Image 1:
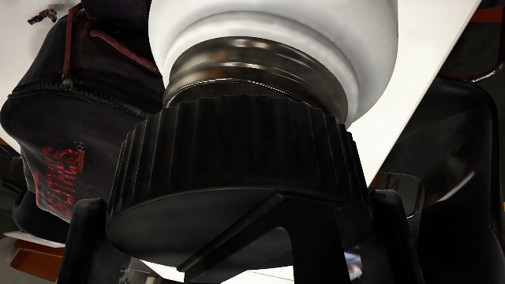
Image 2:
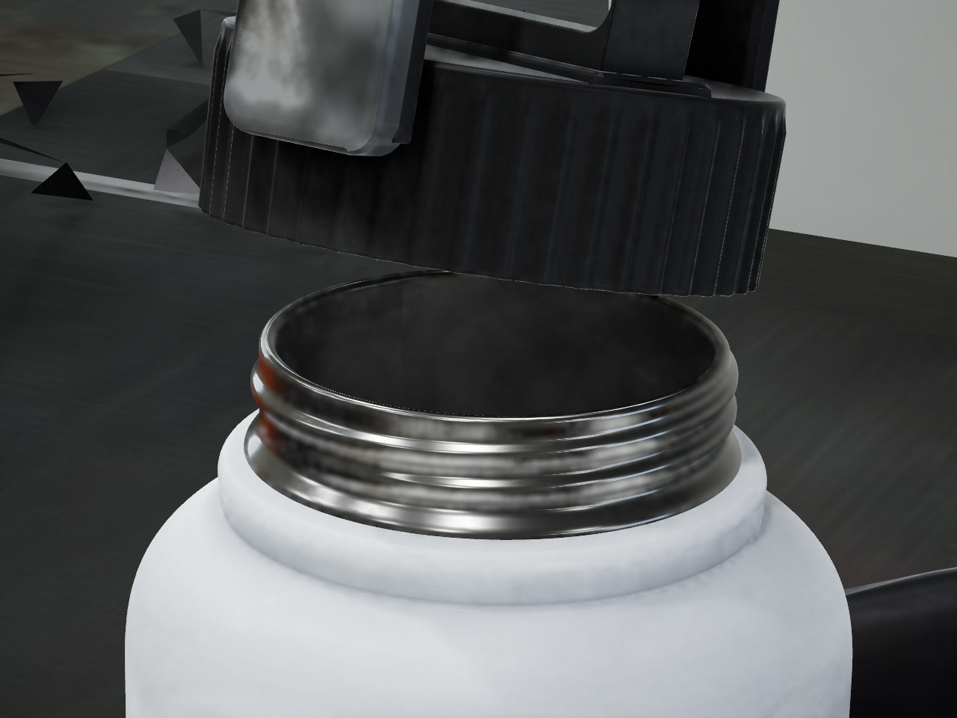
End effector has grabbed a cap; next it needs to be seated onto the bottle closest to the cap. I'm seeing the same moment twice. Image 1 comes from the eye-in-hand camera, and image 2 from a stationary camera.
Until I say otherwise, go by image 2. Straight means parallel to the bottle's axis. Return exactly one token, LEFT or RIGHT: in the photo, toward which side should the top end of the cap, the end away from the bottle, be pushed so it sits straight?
LEFT
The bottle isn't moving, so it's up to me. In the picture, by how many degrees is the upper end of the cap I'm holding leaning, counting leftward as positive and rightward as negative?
-7.1°
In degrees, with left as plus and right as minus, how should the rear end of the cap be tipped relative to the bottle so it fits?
+7.1°
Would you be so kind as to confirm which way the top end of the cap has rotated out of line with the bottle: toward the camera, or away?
Away
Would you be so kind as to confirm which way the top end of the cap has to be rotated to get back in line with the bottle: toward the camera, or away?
Toward
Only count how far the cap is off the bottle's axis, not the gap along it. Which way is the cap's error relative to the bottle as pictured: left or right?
Left
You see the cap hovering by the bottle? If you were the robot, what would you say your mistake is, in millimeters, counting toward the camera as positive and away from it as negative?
-1.5 mm
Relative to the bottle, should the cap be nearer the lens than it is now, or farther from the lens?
Nearer
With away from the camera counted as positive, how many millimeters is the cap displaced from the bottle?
1.5 mm
